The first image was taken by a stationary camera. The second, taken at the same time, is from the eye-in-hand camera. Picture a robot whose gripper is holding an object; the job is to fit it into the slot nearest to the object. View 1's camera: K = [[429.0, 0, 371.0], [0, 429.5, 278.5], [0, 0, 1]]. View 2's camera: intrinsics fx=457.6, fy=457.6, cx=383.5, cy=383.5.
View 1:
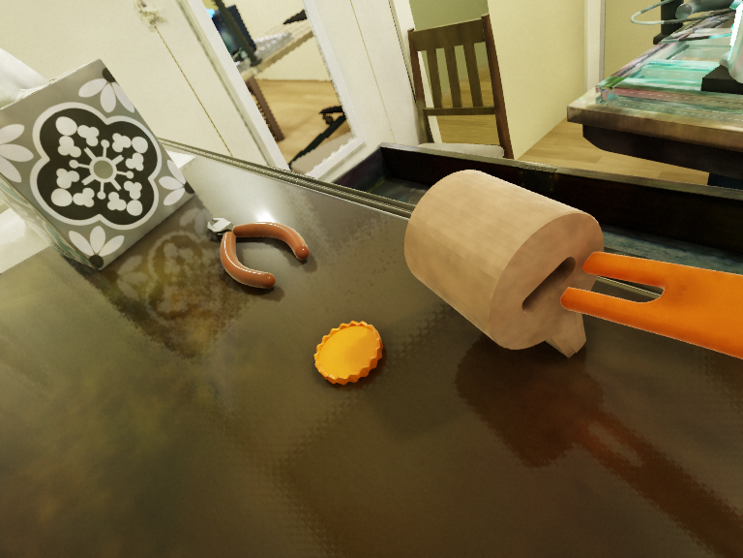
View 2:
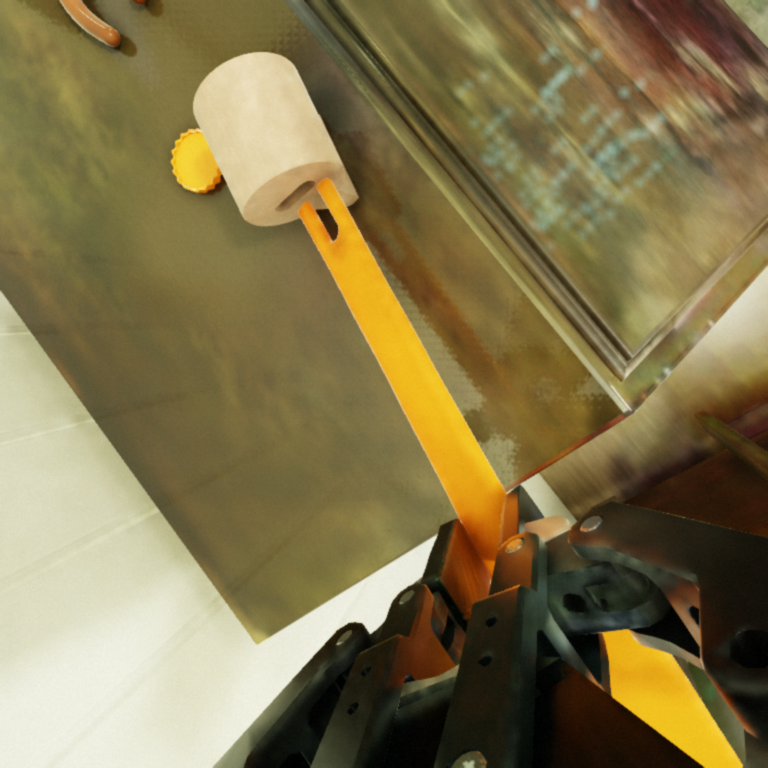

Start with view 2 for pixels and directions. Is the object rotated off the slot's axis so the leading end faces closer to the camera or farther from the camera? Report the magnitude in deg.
15° farther
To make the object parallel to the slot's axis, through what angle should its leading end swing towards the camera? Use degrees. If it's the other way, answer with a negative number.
15
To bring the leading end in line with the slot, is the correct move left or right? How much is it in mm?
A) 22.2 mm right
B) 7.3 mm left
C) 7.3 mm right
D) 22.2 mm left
B
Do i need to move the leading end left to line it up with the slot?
yes
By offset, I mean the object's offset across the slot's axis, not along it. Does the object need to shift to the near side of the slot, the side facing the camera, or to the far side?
far
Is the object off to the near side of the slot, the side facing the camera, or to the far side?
near
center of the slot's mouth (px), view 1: (549, 285)
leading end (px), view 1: (576, 279)
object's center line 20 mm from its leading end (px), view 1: (644, 293)
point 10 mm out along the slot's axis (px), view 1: (576, 301)
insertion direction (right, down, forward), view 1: [-0.47, -0.45, 0.76]
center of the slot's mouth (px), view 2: (295, 196)
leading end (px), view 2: (313, 194)
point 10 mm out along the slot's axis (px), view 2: (305, 217)
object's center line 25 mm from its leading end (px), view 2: (338, 240)
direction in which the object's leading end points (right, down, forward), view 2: [-0.45, -0.85, 0.25]
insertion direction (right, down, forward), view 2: [-0.43, -0.90, -0.01]
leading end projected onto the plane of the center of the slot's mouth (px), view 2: (309, 187)
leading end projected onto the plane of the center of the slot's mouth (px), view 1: (567, 274)
